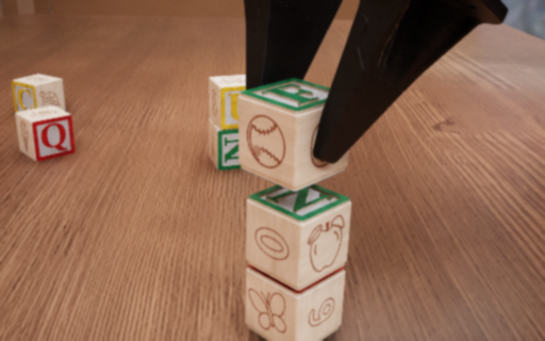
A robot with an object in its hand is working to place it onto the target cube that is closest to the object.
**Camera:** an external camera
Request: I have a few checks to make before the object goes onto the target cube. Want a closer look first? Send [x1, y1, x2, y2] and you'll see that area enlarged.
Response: [150, 60, 390, 300]
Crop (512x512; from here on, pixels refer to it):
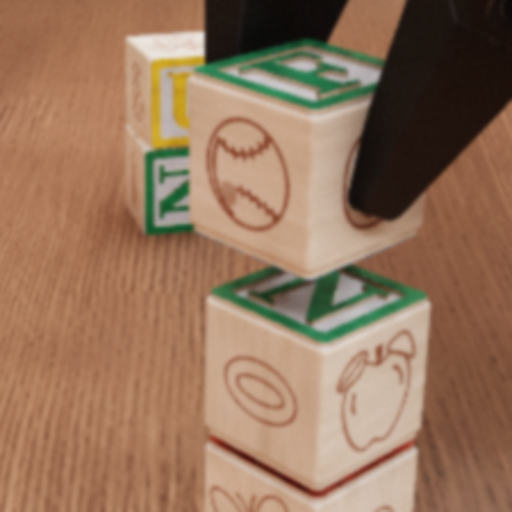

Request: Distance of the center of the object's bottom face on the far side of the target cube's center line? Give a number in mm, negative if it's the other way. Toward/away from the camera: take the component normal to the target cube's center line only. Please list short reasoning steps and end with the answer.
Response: Lower end at [305, 232], target cube at [318, 292]
Gap along the axis ≈ 12.7 mm
Pushed straight on, it lands at [303, 297]
Its miss has a component of 5.4 px toward the camera
Scale that way ≈ 2.3 px/mm
Offset = 5.4 / 2.3 = 2.3 mm
So: -2.3

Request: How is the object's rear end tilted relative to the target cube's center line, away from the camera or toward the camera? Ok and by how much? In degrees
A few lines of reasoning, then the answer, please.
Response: Lower end at [305, 232]
20 mm back along its center line: [309, 125]
If it were straight, that would be at [309, 124]
The difference has a component of 1.0 px toward the camera
At about 1.75 px/mm, that's 1.0 / 1.75 = 0.6 mm
Its rear end leans asin(0.6 / 20) = 2° that way, so its lower end points away from the camera
So: Toward, 2°

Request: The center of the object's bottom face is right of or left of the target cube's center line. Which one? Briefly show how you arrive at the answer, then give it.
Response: Lower end at [305, 232], target cube at [318, 292]
Gap along the axis ≈ 12.7 mm
Pushed straight on, it lands at [303, 297]
Its miss has a component of 15.7 px left
Scale that way ≈ 5.54 px/mm
Offset = 15.7 / 5.54 = 2.8 mm
So: Left

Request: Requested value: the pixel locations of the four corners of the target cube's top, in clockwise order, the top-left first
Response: [206, 290], [314, 249], [431, 294], [324, 343]

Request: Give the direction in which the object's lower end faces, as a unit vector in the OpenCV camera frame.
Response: [-0.02, 0.91, 0.40]

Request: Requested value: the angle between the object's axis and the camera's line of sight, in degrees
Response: 66°

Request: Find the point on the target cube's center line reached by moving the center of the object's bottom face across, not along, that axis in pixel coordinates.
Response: [321, 227]

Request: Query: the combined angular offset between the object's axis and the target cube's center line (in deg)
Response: 2°
